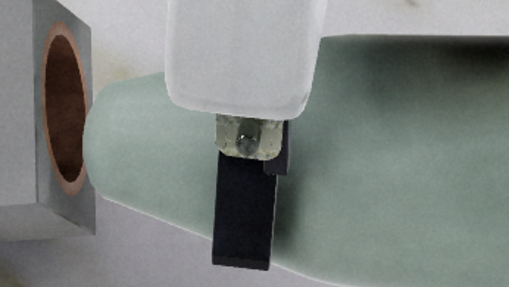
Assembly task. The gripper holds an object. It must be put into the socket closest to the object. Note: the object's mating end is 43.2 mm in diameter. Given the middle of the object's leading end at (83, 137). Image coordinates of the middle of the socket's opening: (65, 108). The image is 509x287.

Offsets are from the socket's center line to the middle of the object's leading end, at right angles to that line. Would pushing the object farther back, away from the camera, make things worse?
No
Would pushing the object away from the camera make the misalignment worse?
No
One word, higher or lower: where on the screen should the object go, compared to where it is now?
higher
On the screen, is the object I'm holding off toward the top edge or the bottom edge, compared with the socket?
bottom
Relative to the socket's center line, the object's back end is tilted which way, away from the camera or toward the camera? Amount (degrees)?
Away, 5 deg
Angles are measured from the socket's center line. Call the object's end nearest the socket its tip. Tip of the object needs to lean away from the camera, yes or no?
Yes
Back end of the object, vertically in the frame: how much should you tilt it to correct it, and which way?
9°, up
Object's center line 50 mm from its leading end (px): (254, 151)
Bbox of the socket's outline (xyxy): [44, 34, 86, 183]
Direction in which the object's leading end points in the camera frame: [-0.98, -0.08, 0.18]
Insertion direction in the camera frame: [-0.96, 0.08, 0.27]
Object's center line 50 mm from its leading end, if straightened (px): (251, 124)
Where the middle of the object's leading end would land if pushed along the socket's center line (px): (55, 139)
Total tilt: 10 deg
